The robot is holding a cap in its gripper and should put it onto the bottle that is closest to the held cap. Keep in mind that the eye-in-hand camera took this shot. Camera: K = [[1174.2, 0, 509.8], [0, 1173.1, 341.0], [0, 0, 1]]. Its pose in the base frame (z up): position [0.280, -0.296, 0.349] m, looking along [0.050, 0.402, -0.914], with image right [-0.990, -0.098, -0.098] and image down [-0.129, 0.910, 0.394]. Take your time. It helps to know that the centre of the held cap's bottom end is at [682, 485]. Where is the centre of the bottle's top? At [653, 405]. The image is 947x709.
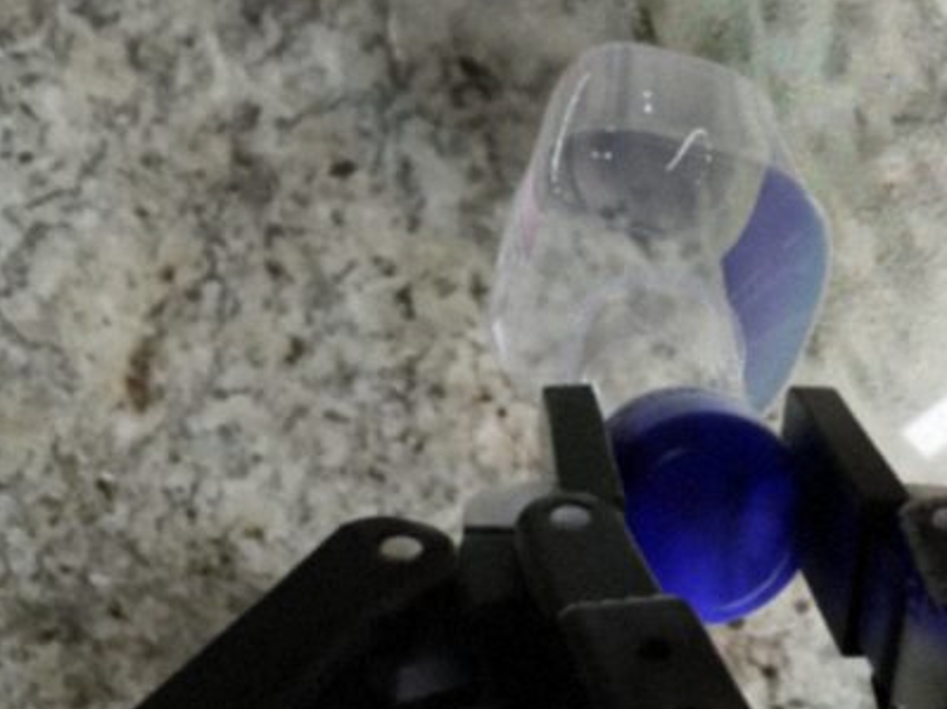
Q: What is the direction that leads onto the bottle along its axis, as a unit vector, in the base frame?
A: [0.00, 0.00, -1.00]

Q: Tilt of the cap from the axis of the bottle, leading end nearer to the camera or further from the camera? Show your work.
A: Leading end at [682, 485]
20 mm back along its center line: [710, 527]
If it were straight, that would be at [687, 562]
The difference has a component of 30.4 px nearer to the camera
At about 6.47 px/mm, that's 30.4 / 6.47 = 4.7 mm
Its rear end leans asin(4.7 / 20) = 14° that way, so its leading end points further from the camera
=> Further

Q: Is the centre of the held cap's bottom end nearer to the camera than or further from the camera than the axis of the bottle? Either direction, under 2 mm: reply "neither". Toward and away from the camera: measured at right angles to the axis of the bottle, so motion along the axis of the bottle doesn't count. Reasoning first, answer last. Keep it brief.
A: Leading end at [682, 485], bottle at [653, 405]
Gap along the axis ≈ 19.3 mm
Pushed straight on, it lands at [677, 425]
Its miss has a component of 21.7 px further from the camera
Scale that way ≈ 5.51 px/mm
Offset = 21.7 / 5.51 = 3.9 mm
=> Further

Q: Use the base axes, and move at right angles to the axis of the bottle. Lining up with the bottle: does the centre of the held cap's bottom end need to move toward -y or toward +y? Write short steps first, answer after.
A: Move to the right ≈ -3.8 mm, along [-0.98, -0.20, 0.00]
Move further from the camera ≈ -3.9 mm, along [-0.20, 0.98, 0.00]
y: -3.8 × -0.2 + -3.9 × 0.98 = -3.1 mm
=> -y

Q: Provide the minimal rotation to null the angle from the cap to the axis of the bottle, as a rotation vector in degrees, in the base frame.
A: [-15, 6, 0]

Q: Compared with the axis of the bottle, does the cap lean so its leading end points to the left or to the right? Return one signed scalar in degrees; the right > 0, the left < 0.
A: -9

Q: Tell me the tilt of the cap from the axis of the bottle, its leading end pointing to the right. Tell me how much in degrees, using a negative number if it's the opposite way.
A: -9

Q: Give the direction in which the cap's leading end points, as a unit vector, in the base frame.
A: [0.11, 0.26, -0.96]

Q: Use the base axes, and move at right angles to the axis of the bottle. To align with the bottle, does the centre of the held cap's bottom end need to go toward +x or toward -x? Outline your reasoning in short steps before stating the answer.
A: Move to the right ≈ -3.8 mm, along [-0.98, -0.20, 0.00]
Move further from the camera ≈ -3.9 mm, along [-0.20, 0.98, 0.00]
x: -3.8 × -0.98 + -3.9 × -0.2 = 4.5 mm
=> +x
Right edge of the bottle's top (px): [733, 401]
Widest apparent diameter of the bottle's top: 157 px
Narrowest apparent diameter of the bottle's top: 139 px
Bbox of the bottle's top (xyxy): [576, 333, 732, 473]
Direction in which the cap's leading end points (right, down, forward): [-0.04, -0.15, 0.99]
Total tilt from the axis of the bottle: 16 degrees
